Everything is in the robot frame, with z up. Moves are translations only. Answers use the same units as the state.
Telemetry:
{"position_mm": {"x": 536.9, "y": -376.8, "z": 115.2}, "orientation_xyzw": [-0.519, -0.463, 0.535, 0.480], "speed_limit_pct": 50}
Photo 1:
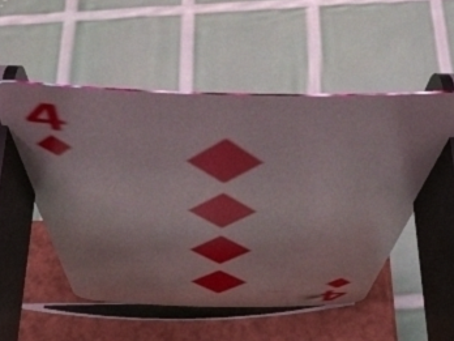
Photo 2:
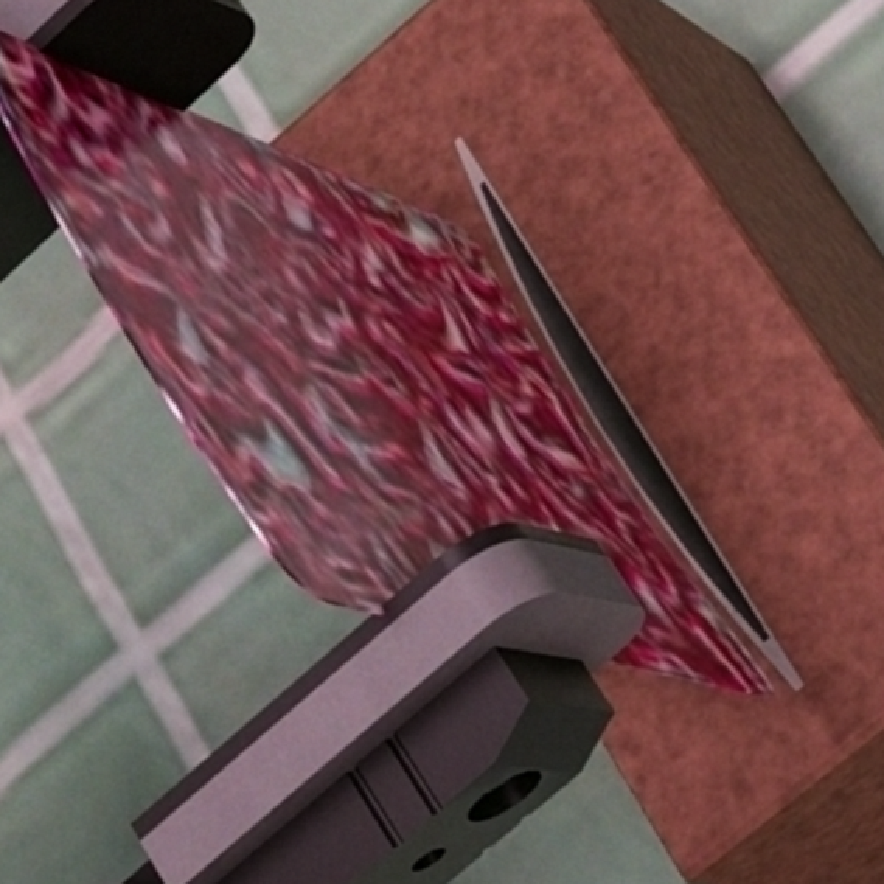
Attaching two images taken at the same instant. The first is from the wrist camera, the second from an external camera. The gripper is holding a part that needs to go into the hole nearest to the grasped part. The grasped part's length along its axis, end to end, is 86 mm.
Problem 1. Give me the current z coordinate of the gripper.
115.2
